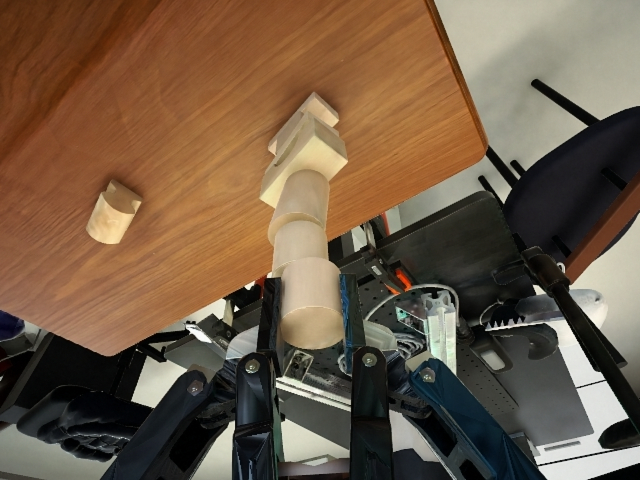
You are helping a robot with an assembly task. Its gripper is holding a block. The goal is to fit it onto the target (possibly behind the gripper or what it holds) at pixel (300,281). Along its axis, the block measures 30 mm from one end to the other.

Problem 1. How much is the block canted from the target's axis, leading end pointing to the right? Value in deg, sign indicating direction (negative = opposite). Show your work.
Leading end at (311, 278)
20 mm back along its center line: (312, 311)
If it were straight, that would be at (312, 313)
The difference has a component of 0.3 px to the left
At about 2.3 px/mm, that's 0.3 / 2.3 = 0.1 mm
Its tail end leans asin(0.1 / 20) = 0° that way
Answer: 0
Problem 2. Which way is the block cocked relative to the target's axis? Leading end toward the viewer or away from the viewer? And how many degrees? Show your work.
If it were straight, the block would be seen about 48° from end-on
It's seen about 45° from end-on
Its tail end leans 48 - 45 = 3° toward the viewer, so its leading end points away from the viewer
Answer: 3 degrees away
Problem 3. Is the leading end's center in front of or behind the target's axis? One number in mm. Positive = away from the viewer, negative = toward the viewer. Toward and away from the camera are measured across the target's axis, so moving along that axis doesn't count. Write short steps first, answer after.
Leading end at (311, 278), target at (300, 281)
Gap along the axis ≈ 1.5 mm
Pushed straight on, it lands at (311, 276)
Its miss has a component of 4.8 px toward the viewer
Scale that way ≈ 1.38 px/mm
Offset = 4.8 / 1.38 = 3.5 mm
Answer: -3.5
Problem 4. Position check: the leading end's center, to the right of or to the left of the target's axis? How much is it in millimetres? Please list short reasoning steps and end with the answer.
Leading end at (311, 278), target at (300, 281)
Gap along the axis ≈ 1.5 mm
Pushed straight on, it lands at (311, 276)
Its miss has a component of 10.8 px to the right
Scale that way ≈ 2.07 px/mm
Offset = 10.8 / 2.07 = 5.2 mm
Answer: 5.2 mm right
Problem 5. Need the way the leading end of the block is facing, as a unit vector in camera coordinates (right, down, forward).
[-0.03, -0.63, 0.78]
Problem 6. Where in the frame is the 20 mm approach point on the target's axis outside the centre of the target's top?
(300, 315)
